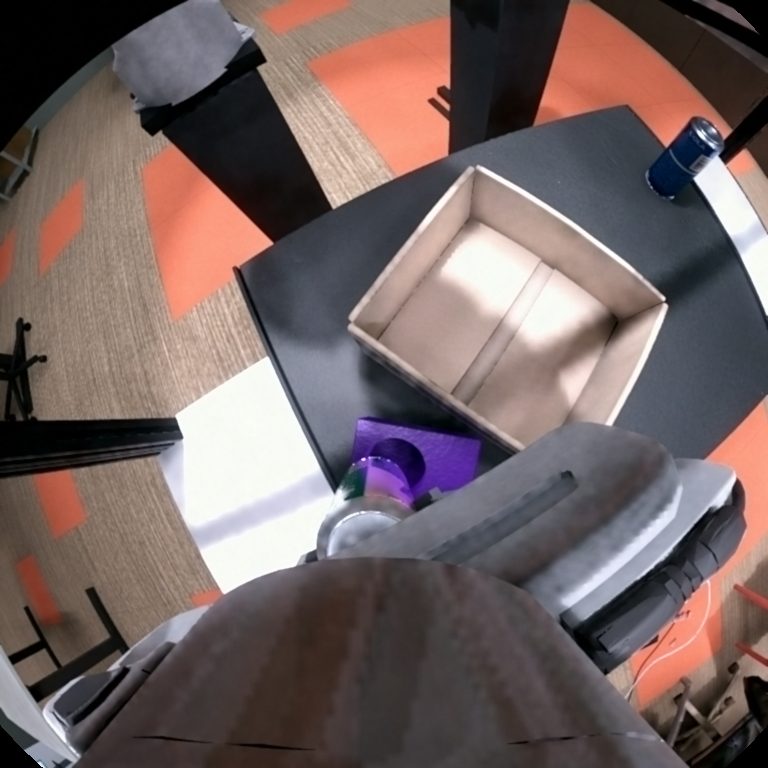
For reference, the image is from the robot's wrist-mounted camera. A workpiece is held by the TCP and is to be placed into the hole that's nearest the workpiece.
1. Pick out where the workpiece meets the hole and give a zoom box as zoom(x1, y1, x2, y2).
zoom(270, 410, 460, 600)
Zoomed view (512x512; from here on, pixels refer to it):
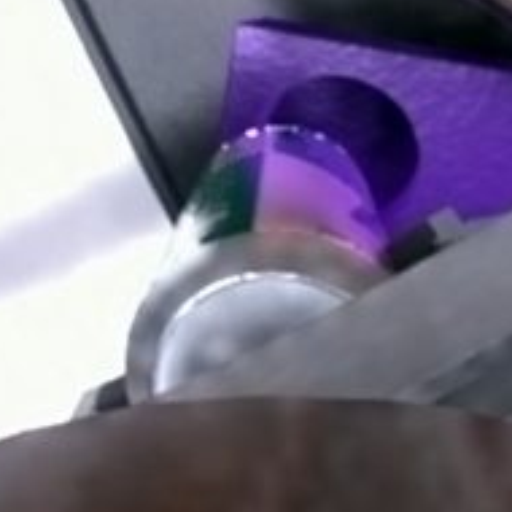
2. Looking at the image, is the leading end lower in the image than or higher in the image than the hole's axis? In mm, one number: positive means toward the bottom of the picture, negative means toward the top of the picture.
10.9
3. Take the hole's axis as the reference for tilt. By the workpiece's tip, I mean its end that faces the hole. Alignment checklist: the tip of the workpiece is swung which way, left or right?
left
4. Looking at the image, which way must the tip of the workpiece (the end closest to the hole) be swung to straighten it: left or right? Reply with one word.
right
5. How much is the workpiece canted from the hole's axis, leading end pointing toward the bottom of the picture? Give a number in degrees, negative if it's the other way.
0
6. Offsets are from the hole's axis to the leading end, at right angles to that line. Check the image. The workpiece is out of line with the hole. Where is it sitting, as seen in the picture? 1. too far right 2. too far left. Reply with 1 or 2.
2
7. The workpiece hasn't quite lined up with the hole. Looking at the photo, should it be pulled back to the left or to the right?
It should be pulled back to the right.
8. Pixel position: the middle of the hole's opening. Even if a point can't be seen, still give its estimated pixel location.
(333, 160)
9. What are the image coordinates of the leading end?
(281, 210)
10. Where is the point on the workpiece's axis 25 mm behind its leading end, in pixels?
(280, 230)
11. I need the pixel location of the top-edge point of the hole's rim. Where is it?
(333, 75)
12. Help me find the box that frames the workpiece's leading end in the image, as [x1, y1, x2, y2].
[195, 126, 367, 291]
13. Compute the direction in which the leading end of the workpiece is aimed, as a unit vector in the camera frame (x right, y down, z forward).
[-0.02, 0.07, 1.00]
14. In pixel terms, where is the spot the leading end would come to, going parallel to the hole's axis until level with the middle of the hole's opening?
(294, 191)
